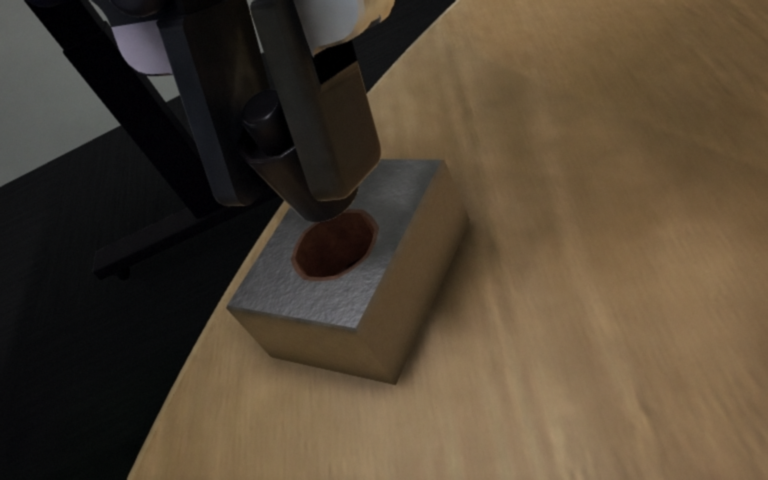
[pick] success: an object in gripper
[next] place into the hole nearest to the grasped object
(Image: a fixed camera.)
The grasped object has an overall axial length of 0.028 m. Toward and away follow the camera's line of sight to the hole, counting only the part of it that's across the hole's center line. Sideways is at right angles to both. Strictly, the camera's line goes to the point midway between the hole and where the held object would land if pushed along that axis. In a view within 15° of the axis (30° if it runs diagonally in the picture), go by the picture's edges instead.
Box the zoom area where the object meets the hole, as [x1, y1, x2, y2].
[200, 0, 540, 340]
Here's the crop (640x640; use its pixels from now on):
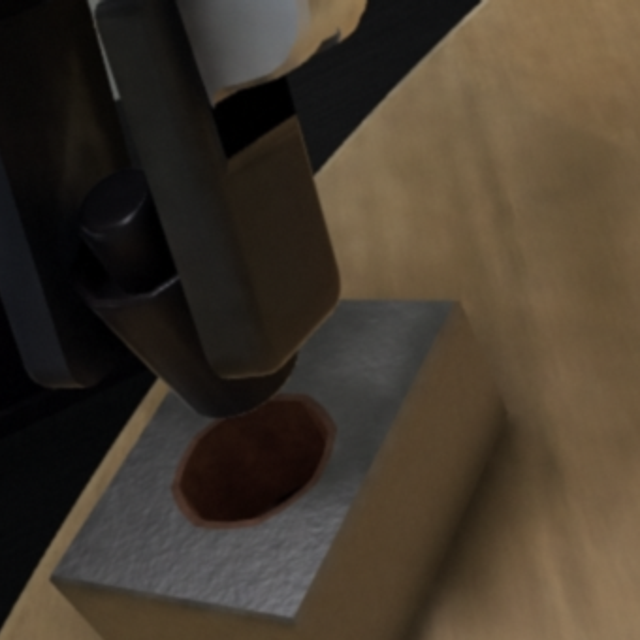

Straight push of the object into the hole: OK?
Not yet. Tilt the object's upper end 4° right and 8° to the far side, pivoting on its leading end. Shift the object 4.8 mm left and 2.3 mm to the far side. Then slide it straight in.
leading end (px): (239, 364)
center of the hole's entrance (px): (252, 458)
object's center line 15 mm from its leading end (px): (178, 283)
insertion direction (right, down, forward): [0.37, 0.65, 0.66]
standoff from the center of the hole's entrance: 15.2 mm
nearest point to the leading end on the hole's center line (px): (198, 376)
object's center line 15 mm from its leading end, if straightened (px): (180, 269)
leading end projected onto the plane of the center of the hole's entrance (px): (291, 448)
